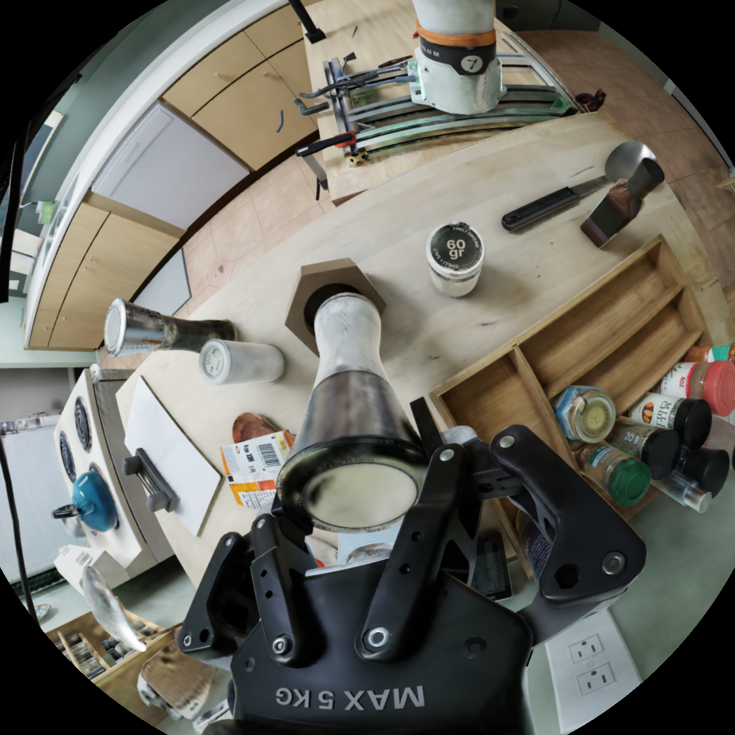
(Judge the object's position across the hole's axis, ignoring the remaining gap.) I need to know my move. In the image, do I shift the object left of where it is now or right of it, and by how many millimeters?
Left of it, 6.9 mm
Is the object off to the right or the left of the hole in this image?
The right
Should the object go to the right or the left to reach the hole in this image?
The left
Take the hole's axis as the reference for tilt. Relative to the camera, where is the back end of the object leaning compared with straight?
Toward the camera
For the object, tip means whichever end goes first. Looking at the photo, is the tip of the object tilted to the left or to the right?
To the right.
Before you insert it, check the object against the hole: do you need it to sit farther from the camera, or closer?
Closer
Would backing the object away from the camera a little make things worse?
Yes
